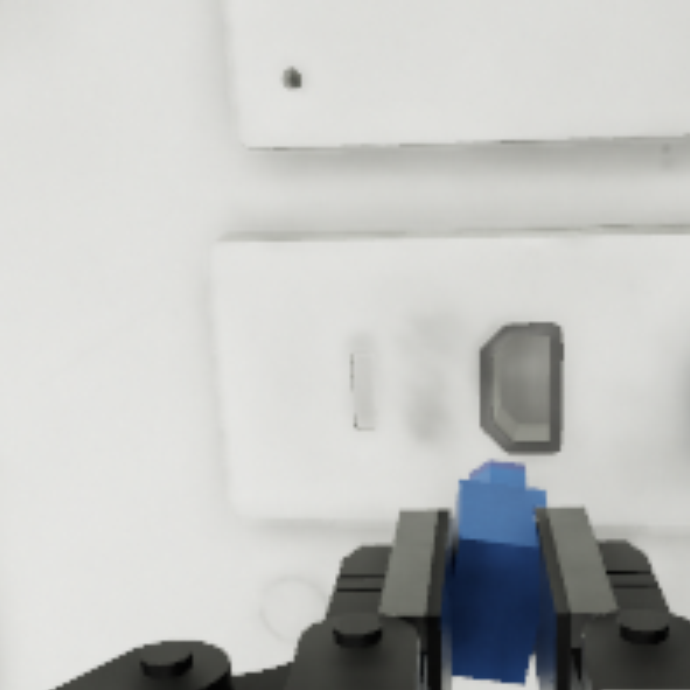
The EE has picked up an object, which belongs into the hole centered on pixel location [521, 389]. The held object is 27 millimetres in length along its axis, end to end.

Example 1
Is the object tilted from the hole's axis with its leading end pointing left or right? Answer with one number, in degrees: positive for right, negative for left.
-10
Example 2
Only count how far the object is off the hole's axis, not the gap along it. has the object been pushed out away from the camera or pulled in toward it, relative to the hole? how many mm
pushed out away from the camera, 11 mm
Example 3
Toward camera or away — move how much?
11 mm toward the camera.
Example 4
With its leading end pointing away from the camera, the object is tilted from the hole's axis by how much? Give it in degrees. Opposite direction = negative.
-6
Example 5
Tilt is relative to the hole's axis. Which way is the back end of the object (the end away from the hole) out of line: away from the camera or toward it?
Away from the camera
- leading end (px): (489, 514)
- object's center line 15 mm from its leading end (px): (491, 565)
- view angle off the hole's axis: 14 deg
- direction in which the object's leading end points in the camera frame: [0.03, -0.49, 0.87]
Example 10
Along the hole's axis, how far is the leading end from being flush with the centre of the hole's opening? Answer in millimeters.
Unclear from nearly end-on: roughly 18 to 40 mm. A look from the side would settle it.
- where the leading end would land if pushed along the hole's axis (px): (510, 448)
